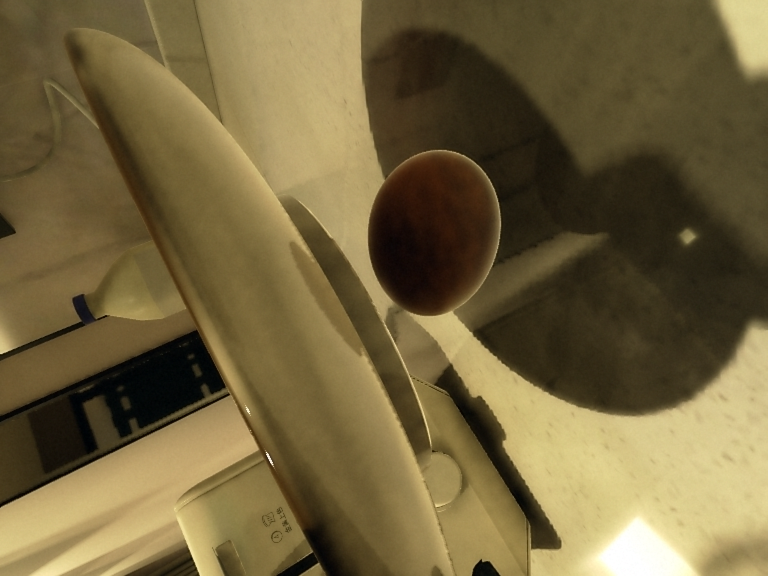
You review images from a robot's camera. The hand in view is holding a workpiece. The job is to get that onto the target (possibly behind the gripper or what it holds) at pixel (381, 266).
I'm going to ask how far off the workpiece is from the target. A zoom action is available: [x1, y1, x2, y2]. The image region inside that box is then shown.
[220, 60, 630, 470]
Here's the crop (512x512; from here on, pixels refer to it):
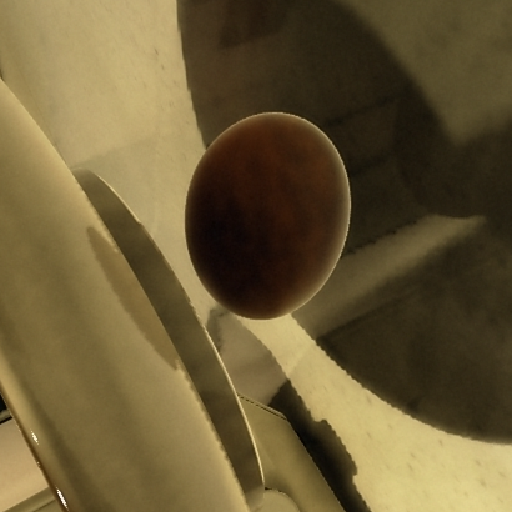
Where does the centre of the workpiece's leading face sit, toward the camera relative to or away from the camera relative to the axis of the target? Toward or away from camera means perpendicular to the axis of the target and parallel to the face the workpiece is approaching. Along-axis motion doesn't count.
Toward
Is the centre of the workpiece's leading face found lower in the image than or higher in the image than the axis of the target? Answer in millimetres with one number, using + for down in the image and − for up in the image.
14.5
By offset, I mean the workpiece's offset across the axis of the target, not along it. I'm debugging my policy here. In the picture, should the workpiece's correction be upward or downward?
Upward
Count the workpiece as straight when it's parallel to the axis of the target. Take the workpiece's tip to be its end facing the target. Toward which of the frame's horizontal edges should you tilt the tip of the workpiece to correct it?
Toward the bottom edge
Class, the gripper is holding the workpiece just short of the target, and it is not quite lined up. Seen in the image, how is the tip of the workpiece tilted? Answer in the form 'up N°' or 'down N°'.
up 1.9°
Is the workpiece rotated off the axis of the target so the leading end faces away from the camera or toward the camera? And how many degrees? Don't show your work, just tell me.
1.0° toward
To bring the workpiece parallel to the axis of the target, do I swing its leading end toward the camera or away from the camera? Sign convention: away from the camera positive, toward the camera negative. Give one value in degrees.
1.0
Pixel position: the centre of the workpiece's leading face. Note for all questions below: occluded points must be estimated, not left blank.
(160, 342)
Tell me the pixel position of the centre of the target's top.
(201, 257)
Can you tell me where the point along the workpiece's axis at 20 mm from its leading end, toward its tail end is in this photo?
(83, 383)
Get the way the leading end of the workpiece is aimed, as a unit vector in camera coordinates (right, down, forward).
[0.85, -0.43, 0.29]
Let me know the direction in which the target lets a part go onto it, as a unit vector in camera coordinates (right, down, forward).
[0.86, -0.40, 0.30]
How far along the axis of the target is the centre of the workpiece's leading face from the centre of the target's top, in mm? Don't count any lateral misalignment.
20.2 mm
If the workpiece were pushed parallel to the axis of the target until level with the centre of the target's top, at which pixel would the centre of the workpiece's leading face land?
(233, 306)
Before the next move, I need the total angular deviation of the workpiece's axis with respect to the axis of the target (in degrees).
2.1
